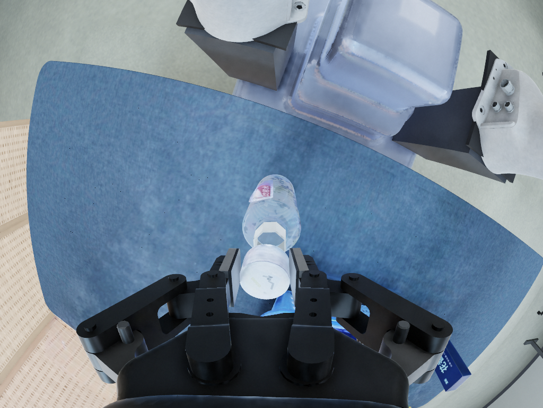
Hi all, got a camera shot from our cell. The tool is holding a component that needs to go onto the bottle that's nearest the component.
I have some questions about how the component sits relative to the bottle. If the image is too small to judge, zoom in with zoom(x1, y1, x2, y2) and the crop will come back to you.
zoom(220, 200, 320, 300)
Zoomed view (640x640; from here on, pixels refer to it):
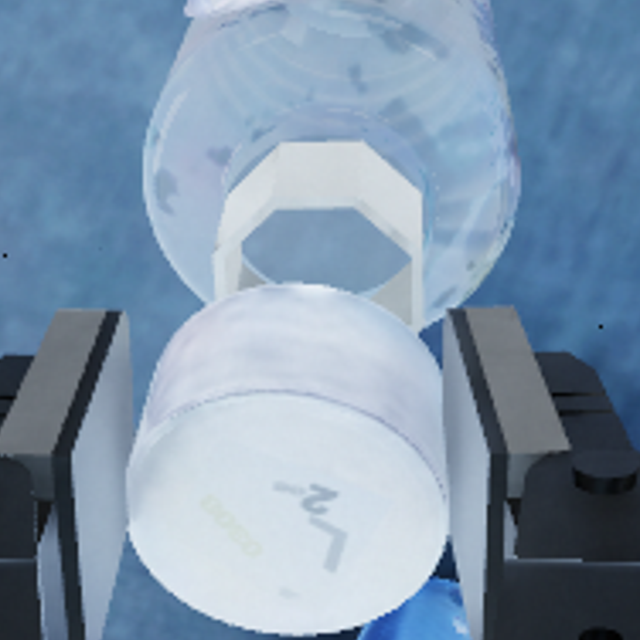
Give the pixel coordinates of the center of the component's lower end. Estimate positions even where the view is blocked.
(300,403)
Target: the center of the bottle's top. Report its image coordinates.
(317,292)
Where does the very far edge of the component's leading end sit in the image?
(289,514)
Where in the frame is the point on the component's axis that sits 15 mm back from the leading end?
(289,486)
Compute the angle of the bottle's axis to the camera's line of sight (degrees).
27
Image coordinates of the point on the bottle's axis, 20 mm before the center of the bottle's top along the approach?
(309,373)
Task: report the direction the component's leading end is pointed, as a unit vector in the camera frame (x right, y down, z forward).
[0.06, -0.37, 0.93]
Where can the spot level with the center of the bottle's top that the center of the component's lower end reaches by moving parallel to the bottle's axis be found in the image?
(309,314)
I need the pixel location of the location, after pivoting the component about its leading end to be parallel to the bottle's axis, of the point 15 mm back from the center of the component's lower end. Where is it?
(293,477)
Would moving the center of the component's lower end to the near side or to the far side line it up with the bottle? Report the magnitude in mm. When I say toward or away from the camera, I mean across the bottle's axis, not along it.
3.3 mm to the near side
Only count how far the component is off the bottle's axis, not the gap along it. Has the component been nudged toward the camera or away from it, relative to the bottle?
Away from it
